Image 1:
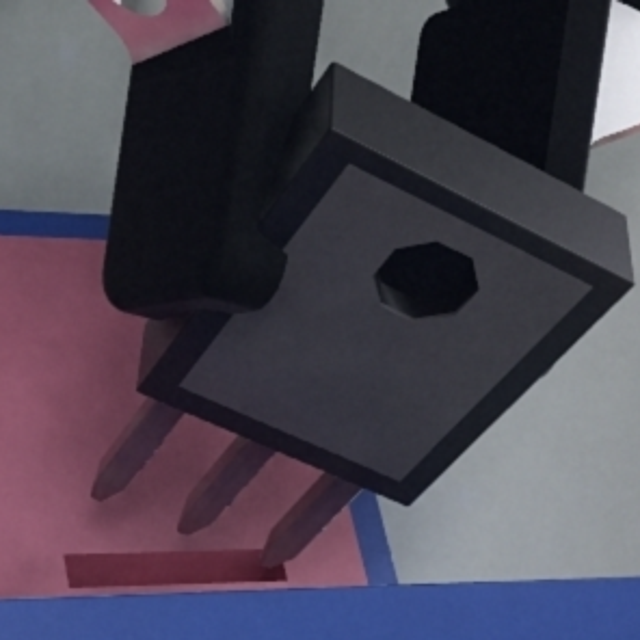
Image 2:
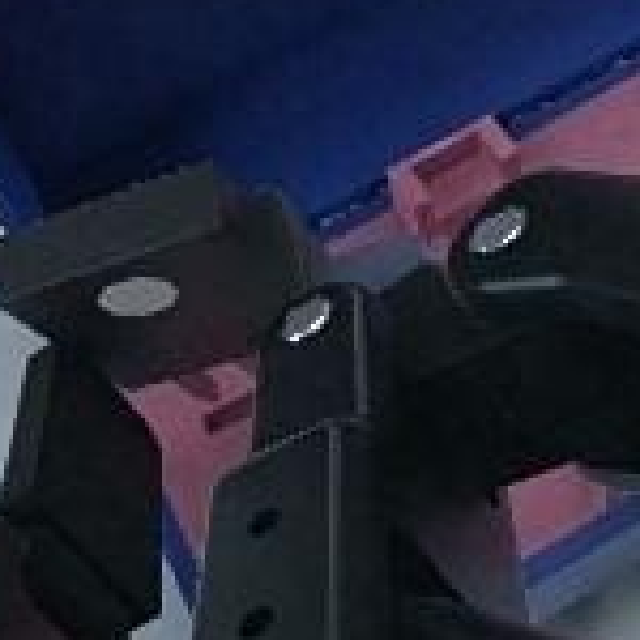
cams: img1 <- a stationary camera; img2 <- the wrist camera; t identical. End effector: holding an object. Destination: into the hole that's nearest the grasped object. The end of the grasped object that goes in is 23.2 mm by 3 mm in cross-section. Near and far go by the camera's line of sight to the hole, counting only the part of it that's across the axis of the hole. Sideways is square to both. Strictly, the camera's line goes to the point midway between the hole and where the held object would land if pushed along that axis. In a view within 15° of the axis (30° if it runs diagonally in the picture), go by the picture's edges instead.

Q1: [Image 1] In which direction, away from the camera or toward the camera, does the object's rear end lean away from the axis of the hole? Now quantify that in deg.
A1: away, 11 deg
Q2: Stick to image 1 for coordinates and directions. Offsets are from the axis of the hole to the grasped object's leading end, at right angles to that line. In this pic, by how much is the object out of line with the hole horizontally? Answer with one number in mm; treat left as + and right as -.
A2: +1.7 mm
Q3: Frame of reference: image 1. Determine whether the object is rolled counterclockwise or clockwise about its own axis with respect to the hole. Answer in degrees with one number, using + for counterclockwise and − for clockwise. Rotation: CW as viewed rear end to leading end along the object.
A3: -18
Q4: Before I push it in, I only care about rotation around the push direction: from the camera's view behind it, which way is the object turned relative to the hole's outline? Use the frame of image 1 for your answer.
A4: Clockwise
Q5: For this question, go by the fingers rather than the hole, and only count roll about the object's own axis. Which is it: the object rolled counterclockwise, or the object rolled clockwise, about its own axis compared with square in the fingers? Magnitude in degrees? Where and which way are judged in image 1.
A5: clockwise, 16 deg
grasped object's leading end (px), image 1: (182, 530)
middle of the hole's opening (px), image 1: (178, 568)
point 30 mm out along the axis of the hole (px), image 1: (269, 418)
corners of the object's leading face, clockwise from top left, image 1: (89, 486), (271, 559), (271, 573), (87, 500)
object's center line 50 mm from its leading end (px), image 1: (459, 207)
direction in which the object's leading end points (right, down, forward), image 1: [-0.48, 0.50, 0.72]
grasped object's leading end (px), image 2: (276, 379)
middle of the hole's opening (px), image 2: (275, 390)
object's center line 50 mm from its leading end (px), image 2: (114, 247)
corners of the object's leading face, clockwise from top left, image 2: (211, 392), (342, 353), (344, 364), (212, 403)
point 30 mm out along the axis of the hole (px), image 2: (225, 287)
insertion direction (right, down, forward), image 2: [0.31, 0.63, 0.71]
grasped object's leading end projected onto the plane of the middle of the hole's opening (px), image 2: (284, 395)
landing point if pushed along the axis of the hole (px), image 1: (167, 554)
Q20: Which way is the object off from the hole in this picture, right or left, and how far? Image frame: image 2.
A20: Right, 0.9 mm
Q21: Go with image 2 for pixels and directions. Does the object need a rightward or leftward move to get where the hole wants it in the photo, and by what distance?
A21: Leftward, 0.9 mm
